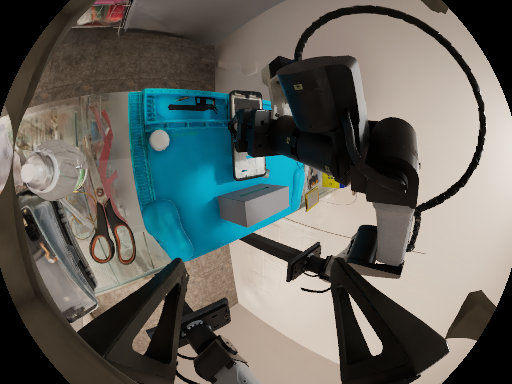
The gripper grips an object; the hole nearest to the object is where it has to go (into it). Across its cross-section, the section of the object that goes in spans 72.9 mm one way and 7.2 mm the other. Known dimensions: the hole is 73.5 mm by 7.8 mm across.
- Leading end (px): [250, 178]
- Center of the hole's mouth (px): [255, 191]
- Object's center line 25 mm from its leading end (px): [249, 165]
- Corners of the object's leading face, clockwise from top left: [235, 181], [262, 176], [265, 176], [237, 181]
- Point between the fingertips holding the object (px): [247, 125]
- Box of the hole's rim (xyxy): [240, 187, 269, 195]
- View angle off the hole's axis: 76 degrees
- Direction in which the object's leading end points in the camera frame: [0.07, 0.97, 0.25]
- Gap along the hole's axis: 25 mm
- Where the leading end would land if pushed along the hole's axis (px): [251, 191]
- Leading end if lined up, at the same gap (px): [254, 178]
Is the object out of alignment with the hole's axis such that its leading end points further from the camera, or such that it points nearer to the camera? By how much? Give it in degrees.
Further, 1 degree
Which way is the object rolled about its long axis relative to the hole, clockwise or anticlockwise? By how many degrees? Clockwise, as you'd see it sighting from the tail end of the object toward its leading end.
Clockwise, 10 degrees
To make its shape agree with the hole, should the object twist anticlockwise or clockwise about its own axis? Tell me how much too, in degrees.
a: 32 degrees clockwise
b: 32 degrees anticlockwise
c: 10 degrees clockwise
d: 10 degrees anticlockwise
d
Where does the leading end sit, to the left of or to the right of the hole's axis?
Left
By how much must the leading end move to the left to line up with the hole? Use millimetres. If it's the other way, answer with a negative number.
-7
